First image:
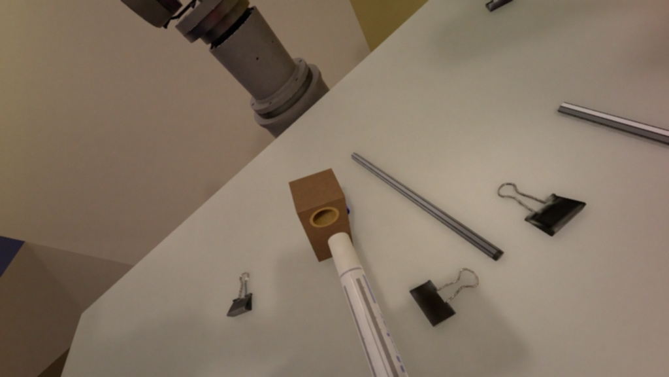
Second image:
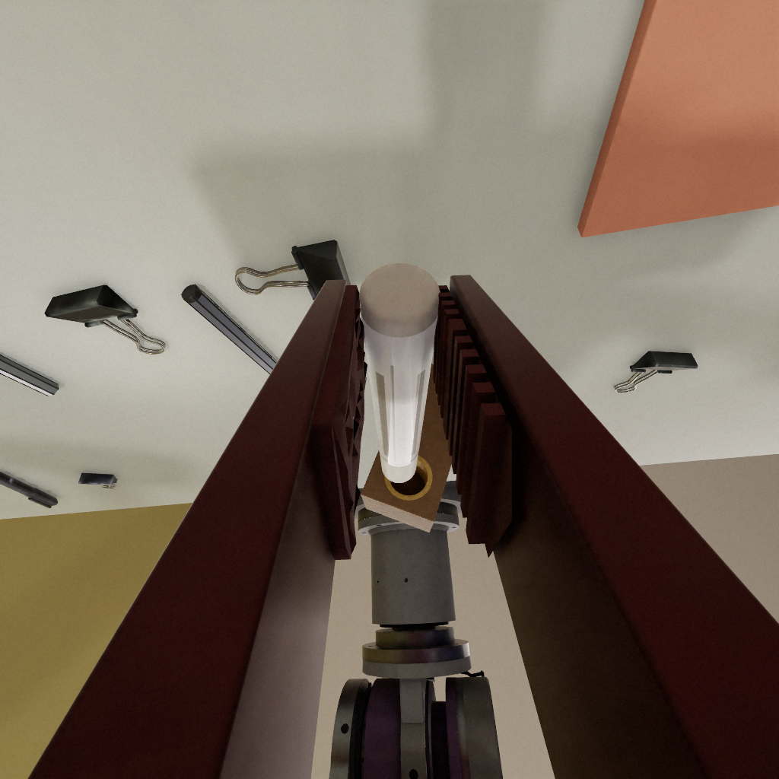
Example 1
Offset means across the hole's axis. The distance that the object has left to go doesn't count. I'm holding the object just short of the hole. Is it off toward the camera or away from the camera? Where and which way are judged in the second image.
It's off toward the camera.
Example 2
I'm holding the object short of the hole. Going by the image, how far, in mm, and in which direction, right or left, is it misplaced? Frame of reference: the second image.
4 mm, left
